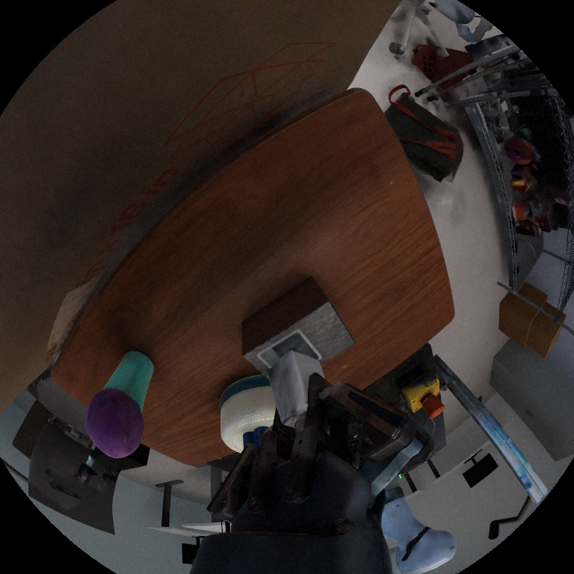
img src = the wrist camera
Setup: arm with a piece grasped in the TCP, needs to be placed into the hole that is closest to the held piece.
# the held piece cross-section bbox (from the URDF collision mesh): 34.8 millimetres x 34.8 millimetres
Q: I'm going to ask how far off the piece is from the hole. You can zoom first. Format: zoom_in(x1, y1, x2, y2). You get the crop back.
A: zoom_in(220, 290, 350, 420)
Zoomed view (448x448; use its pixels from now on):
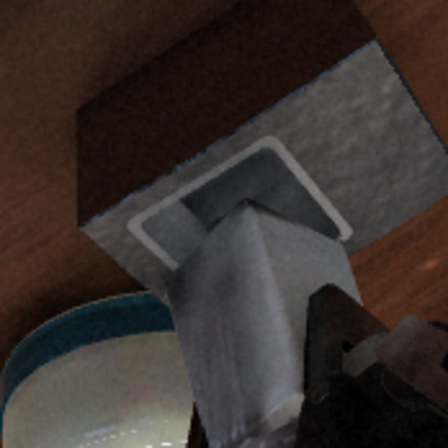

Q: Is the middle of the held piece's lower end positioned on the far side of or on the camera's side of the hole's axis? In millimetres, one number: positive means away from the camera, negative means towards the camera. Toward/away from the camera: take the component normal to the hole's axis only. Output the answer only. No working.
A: 11.7

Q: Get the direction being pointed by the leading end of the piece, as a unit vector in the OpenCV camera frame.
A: [-0.17, -0.40, 0.90]

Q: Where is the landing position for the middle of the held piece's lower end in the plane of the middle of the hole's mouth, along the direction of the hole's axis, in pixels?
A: (253, 261)

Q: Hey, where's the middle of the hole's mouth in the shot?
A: (244, 230)

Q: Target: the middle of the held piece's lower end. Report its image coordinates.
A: (254, 264)

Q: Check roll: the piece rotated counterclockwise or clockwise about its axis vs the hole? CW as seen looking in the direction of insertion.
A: Counterclockwise

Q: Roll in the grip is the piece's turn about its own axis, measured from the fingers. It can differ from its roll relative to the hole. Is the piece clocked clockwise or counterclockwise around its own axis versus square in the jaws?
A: Counterclockwise

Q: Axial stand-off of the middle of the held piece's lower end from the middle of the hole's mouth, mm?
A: 0.8 mm

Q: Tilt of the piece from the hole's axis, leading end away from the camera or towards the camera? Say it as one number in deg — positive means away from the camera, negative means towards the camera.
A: 1

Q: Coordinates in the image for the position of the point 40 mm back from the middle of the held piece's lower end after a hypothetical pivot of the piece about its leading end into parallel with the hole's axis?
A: (288, 384)
